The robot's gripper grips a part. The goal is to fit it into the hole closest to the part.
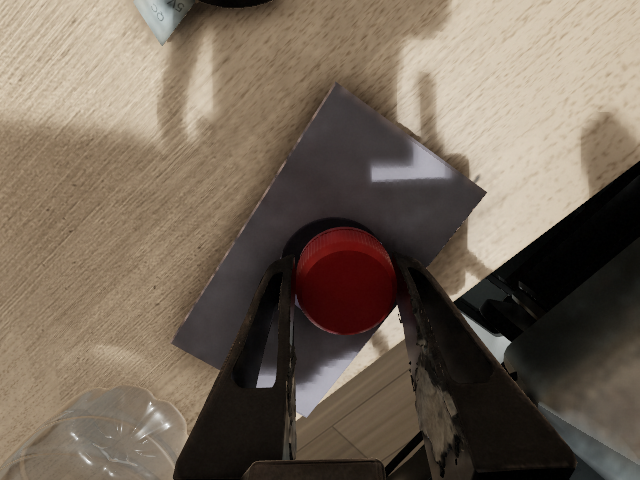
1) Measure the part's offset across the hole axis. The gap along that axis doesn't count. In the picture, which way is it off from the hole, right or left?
right
